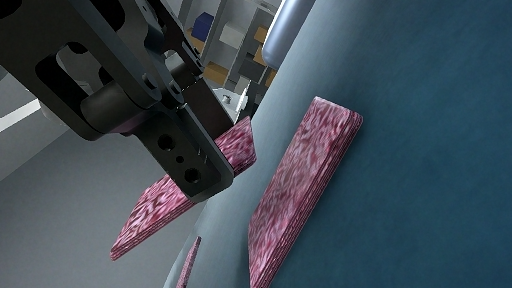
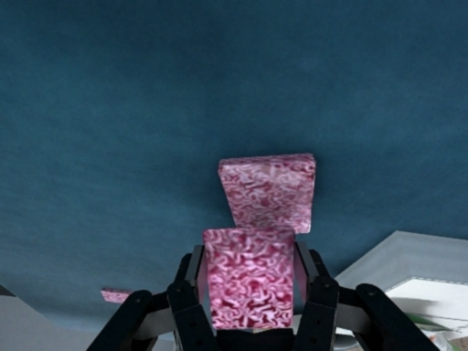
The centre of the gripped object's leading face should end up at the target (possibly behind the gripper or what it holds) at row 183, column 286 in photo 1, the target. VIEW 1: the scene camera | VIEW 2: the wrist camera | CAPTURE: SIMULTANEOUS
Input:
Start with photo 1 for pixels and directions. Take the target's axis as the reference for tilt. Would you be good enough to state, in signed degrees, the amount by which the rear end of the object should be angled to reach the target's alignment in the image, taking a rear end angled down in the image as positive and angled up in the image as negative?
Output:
+23°
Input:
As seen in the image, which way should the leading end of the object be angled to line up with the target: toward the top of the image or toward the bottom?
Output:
top
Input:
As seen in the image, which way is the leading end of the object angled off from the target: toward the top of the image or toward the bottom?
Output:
bottom
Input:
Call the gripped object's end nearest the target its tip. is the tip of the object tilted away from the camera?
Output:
yes
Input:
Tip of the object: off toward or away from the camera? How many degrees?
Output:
Away, 17°
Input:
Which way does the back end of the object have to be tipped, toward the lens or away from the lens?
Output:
Away from the lens
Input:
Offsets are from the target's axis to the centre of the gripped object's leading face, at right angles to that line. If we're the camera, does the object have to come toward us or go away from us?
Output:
toward us
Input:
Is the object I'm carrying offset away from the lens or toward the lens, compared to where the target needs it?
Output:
It's offset away from the lens.
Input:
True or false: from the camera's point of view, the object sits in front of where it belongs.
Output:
False
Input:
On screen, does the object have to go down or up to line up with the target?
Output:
Up
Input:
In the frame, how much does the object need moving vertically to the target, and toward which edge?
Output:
20.1 mm, toward the top edge
